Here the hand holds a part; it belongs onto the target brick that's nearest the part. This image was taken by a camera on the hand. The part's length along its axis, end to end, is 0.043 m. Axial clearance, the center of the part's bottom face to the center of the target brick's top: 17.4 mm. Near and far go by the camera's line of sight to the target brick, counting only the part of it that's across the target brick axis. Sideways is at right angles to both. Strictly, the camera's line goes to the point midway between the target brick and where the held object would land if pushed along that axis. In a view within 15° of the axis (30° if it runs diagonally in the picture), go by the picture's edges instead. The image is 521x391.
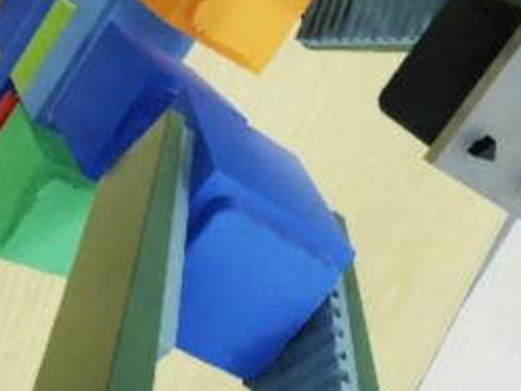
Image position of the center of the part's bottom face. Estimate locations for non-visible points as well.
[200, 176]
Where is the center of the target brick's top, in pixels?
[176, 156]
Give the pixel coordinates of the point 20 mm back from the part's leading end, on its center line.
[215, 224]
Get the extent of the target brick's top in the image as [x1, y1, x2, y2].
[102, 87, 245, 218]
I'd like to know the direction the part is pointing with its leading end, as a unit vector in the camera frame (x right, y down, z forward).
[-0.18, -0.34, 0.92]
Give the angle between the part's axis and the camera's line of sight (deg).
30
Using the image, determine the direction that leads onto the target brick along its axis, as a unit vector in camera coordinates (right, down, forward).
[-0.42, -0.35, 0.83]
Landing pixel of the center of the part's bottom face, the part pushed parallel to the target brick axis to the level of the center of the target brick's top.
[172, 142]
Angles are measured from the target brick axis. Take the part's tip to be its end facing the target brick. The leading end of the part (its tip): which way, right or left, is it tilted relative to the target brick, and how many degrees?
Right, 11°
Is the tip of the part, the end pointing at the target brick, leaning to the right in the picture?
Yes
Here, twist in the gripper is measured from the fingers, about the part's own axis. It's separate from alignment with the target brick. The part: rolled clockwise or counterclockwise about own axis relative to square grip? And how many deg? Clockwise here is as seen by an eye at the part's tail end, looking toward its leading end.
0°
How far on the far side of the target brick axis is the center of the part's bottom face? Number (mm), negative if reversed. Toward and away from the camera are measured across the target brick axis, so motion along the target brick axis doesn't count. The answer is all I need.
-4.0
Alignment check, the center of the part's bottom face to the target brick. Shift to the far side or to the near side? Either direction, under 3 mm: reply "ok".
far side
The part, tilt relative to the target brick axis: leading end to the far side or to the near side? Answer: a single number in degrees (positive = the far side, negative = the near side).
10
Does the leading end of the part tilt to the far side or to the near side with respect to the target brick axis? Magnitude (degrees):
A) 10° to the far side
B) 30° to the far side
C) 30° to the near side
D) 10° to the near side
A
